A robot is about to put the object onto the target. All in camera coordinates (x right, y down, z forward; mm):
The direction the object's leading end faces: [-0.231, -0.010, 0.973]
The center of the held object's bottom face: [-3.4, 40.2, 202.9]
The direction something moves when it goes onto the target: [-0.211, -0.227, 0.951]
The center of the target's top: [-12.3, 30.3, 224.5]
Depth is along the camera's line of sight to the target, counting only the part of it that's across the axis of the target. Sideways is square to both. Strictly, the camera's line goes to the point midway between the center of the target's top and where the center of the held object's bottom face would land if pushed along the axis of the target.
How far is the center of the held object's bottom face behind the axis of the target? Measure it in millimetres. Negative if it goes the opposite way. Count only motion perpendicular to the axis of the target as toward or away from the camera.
+6
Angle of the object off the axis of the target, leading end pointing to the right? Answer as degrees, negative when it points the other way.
-6.1
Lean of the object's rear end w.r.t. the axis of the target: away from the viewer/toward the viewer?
toward
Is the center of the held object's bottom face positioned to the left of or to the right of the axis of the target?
right
